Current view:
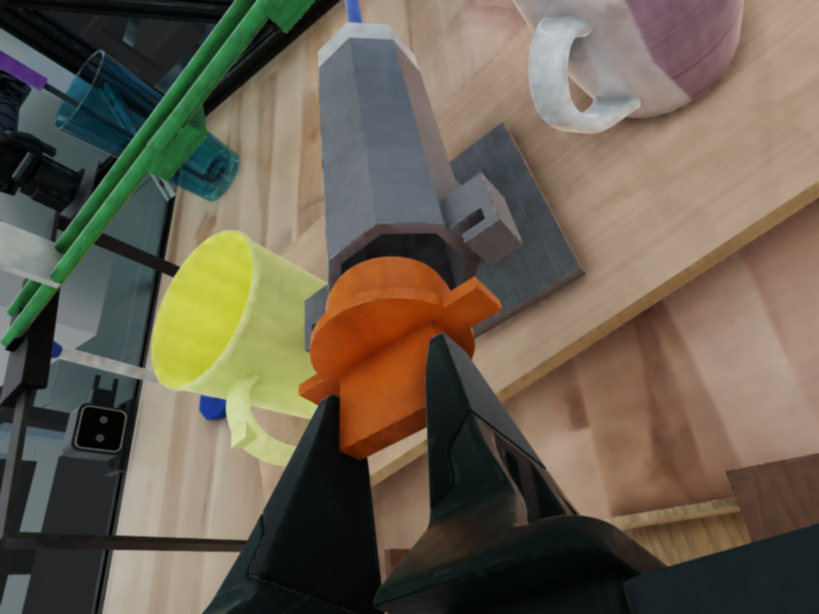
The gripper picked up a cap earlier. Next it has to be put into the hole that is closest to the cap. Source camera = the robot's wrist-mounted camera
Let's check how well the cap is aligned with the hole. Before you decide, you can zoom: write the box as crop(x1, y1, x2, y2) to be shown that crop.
crop(290, 140, 630, 480)
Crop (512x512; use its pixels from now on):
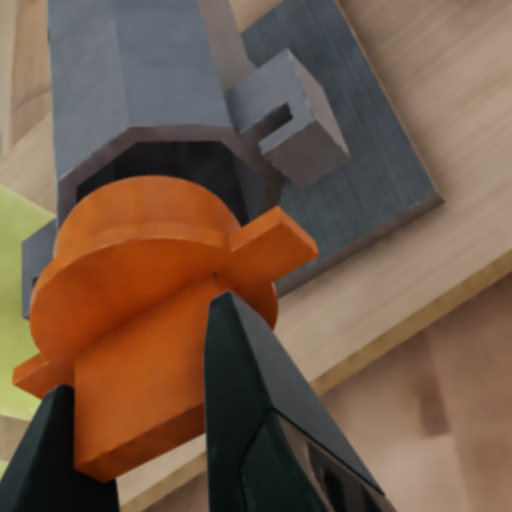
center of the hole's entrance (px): (170, 213)
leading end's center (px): (149, 241)
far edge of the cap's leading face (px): (159, 298)
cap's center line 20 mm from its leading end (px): (154, 316)
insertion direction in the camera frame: [-0.13, -0.74, 0.66]
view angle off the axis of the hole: 46°
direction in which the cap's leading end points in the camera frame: [-0.08, -0.72, 0.69]
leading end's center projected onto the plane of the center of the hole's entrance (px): (144, 207)
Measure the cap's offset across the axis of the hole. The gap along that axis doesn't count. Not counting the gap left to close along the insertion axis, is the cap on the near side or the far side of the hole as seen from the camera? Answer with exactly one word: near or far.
near
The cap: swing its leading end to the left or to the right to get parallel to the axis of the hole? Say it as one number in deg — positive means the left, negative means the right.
3
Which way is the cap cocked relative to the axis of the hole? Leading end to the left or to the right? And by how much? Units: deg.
3° right
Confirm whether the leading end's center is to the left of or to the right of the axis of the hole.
left
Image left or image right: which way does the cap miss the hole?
Image left
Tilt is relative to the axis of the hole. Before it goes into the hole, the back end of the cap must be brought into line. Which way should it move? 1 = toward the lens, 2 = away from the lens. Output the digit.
2
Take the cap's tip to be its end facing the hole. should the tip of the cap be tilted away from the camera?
no
